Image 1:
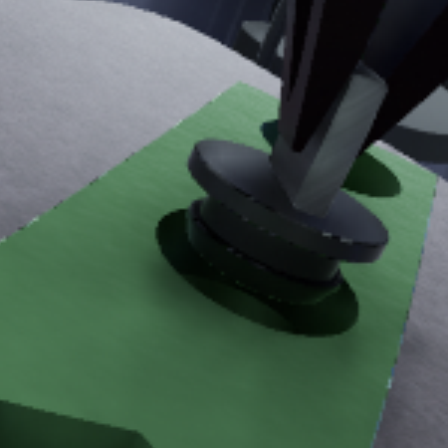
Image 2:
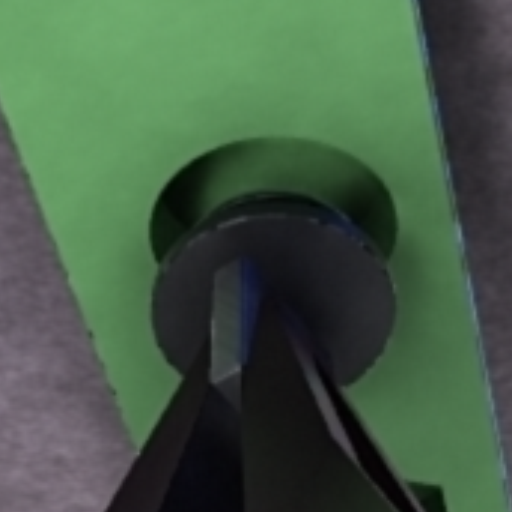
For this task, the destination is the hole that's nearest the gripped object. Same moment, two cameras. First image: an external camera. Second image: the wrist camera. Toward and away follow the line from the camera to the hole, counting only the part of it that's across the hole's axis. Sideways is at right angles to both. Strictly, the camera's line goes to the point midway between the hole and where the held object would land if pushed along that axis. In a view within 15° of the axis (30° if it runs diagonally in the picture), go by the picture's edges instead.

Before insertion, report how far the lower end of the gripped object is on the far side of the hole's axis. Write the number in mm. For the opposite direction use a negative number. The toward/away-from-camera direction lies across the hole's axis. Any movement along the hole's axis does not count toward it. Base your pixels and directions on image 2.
2.6

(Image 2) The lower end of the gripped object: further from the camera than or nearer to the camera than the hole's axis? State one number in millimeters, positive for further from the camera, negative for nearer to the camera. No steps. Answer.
2.6

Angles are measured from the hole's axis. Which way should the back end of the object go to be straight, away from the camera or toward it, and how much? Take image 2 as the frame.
Away from the camera, 6 degrees.

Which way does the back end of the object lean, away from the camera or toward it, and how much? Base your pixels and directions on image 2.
Toward the camera, 6 degrees.

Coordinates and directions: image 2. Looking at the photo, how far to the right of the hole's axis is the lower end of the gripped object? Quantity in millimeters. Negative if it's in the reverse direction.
-0.2

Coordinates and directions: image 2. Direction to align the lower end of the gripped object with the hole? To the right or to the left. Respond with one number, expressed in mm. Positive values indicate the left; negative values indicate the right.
-0.2
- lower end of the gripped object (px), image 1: (254, 264)
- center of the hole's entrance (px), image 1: (259, 267)
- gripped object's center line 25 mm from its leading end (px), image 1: (336, 101)
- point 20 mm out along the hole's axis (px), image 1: (319, 143)
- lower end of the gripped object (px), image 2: (273, 253)
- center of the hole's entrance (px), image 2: (274, 232)
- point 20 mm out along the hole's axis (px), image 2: (277, 352)
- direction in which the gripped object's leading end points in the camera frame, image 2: [-0.05, -0.46, 0.89]
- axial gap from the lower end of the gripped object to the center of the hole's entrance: 1.2 mm
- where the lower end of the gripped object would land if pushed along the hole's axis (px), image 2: (272, 247)
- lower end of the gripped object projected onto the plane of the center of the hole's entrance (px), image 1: (251, 271)
